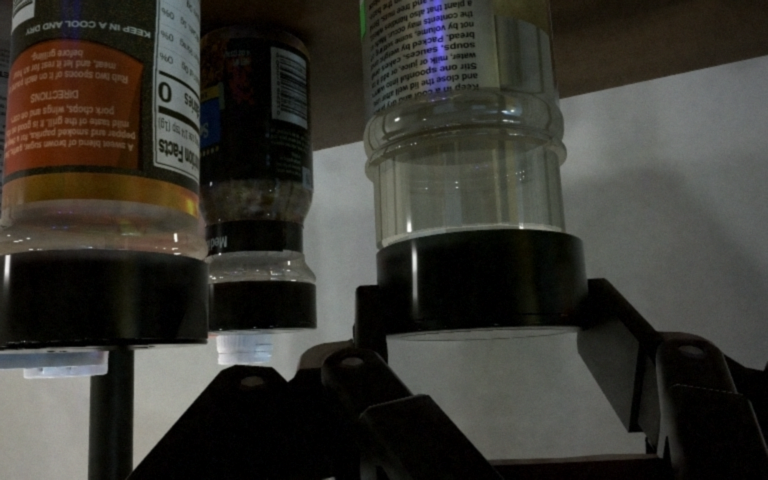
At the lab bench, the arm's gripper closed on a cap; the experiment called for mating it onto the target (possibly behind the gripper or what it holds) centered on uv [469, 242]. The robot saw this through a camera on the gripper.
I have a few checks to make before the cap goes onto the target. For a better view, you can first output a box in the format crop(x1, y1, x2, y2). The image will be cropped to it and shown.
crop(250, 100, 630, 480)
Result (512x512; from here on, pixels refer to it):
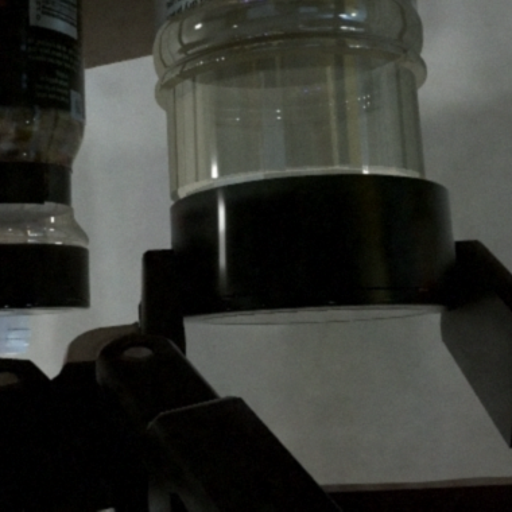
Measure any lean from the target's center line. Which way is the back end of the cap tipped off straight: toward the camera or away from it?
The back end is tipped toward the camera.
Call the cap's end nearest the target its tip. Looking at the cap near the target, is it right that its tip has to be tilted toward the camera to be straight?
Yes
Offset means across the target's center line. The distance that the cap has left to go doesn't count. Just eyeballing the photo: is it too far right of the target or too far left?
It's too far right.
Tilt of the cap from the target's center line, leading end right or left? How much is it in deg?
0°
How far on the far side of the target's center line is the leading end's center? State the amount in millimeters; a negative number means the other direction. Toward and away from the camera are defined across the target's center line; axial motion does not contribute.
-2.2
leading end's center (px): [306, 204]
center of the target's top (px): [295, 191]
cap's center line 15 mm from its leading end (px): [311, 279]
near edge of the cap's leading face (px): [305, 174]
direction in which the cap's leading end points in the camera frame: [-0.03, -0.98, 0.21]
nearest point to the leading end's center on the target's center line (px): [296, 206]
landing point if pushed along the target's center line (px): [305, 189]
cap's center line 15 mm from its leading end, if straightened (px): [312, 279]
